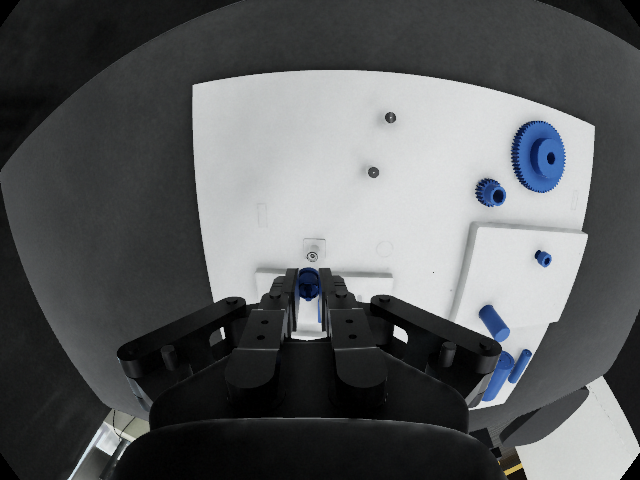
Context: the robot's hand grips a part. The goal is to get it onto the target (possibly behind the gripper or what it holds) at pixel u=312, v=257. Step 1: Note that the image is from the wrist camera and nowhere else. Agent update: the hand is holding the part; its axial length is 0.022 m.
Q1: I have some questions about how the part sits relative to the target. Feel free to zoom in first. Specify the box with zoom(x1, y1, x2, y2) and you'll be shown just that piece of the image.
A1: zoom(260, 210, 360, 310)
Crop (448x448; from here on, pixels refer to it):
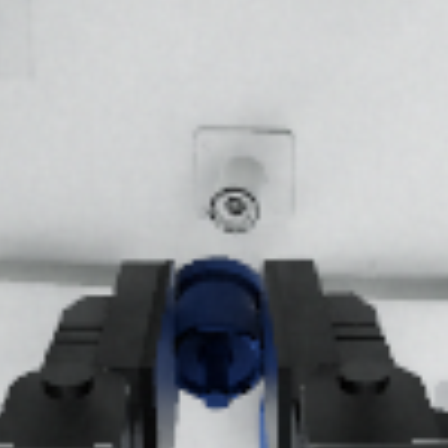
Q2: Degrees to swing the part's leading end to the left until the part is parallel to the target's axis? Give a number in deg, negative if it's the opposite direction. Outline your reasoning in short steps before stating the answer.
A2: Leading end at (216, 296)
20 mm back along its center line: (215, 389)
If it were straight, that would be at (196, 371)
The difference has a component of 23.4 px to the right
At about 8.01 px/mm, that's 23.4 / 8.01 = 2.9 mm
Its back end leans asin(2.9 / 20) = 8° that way, so its leading end points to the left
So: -8
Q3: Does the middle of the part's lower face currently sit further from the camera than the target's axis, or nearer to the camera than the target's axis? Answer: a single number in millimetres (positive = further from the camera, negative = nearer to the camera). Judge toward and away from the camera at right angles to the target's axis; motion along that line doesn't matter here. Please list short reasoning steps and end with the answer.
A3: Leading end at (216, 296), target at (233, 211)
Gap along the axis ≈ 36.0 mm
Pushed straight on, it lands at (243, 196)
Its miss has a component of 17.2 px nearer to the camera
Scale that way ≈ 5.45 px/mm
Offset = 17.2 / 5.45 = 3.2 mm
So: -3.2
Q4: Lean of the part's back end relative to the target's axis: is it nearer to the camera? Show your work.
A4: Leading end at (216, 296)
20 mm back along its center line: (215, 389)
If it were straight, that would be at (196, 371)
The difference has a component of 14.2 px further from the camera
At about 6.68 px/mm, that's 14.2 / 6.68 = 2.1 mm
Its back end leans asin(2.1 / 20) = 6° that way, so its leading end points nearer to the camera
So: no
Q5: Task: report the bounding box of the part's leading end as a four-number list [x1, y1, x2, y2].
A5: [165, 254, 267, 337]
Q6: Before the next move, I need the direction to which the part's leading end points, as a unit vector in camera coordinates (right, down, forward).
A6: [-0.03, -0.47, 0.88]
